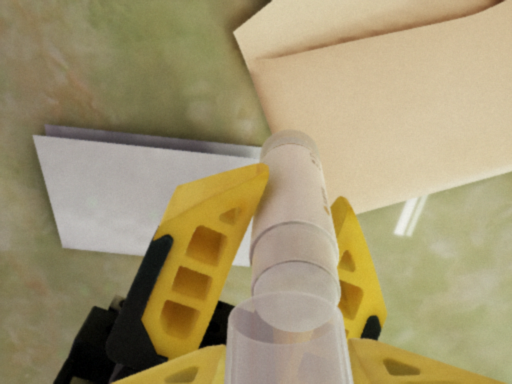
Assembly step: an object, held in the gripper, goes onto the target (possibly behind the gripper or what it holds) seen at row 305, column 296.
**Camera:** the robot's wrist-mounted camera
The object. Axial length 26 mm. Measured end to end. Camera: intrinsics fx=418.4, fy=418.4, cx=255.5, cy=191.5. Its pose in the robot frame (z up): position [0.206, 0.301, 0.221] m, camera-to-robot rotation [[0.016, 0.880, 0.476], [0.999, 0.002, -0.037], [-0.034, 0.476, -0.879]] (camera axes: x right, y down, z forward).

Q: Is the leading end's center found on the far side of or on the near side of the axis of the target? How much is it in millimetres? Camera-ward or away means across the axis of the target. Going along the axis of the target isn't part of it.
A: near side, 2.6 mm
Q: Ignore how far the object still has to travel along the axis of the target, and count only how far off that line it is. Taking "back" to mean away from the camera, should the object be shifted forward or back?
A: back
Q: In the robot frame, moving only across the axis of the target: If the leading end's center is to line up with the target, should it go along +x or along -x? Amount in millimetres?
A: +x, 2.4 mm
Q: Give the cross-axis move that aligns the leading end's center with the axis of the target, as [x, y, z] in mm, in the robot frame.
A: [2.4, 3.0, 0.0]
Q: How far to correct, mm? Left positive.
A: -2.9 mm
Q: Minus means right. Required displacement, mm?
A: -2.9 mm
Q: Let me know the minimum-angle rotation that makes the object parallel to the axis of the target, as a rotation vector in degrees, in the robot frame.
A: [1, -17, 0]
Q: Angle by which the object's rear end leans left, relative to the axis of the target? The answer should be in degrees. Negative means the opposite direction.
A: 0
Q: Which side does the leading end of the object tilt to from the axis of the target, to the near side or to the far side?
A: near side
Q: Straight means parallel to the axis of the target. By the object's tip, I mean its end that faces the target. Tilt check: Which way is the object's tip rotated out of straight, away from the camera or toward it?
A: The tip is rotated 17° toward the camera.
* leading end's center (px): (285, 320)
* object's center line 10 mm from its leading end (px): (287, 365)
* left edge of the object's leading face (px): (228, 322)
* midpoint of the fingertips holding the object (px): (287, 361)
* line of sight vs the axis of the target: 44°
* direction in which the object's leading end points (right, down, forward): [0.00, -0.71, 0.70]
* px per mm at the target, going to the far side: 3.1
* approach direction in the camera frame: [0.03, -0.48, 0.88]
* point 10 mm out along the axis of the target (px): (299, 337)
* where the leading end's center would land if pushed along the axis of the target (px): (284, 297)
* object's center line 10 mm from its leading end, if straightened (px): (286, 357)
